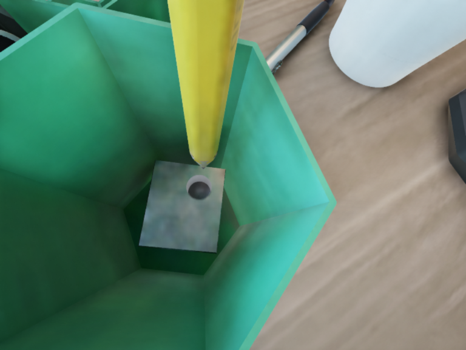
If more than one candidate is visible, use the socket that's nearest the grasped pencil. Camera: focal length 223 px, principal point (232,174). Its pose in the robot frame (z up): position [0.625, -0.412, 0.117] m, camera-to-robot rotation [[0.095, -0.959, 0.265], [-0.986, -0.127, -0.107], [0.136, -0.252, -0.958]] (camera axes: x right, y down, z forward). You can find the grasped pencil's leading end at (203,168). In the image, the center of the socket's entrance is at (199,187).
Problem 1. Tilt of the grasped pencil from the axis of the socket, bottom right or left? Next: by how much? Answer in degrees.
0°
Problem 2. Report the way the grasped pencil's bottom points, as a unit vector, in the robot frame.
[-0.02, -0.01, -1.00]
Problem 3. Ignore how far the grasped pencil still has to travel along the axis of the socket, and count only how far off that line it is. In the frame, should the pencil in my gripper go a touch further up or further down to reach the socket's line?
down
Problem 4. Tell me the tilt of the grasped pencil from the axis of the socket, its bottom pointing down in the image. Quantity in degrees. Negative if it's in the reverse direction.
1
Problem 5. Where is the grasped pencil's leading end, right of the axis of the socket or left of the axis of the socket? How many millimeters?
Right, 1.4 mm
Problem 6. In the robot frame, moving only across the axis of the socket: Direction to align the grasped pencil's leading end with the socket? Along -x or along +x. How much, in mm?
-x, 4.0 mm
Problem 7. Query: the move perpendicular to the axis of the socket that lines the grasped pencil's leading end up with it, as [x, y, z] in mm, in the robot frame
[-4.0, 1.0, 0.0]
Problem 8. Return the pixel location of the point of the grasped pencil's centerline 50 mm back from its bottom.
(205,46)
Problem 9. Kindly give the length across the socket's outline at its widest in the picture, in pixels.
25 px
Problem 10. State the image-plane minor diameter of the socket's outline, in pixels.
24 px
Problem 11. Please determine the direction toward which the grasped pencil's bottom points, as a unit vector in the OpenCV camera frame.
[-0.13, 0.27, 0.95]
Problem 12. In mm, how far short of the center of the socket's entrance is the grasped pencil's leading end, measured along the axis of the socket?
Can't tell exactly when looking along the axis: probably 7 to 18 mm. A side view would settle it.
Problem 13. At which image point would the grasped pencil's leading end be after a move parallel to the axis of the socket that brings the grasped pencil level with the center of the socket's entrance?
(203,177)
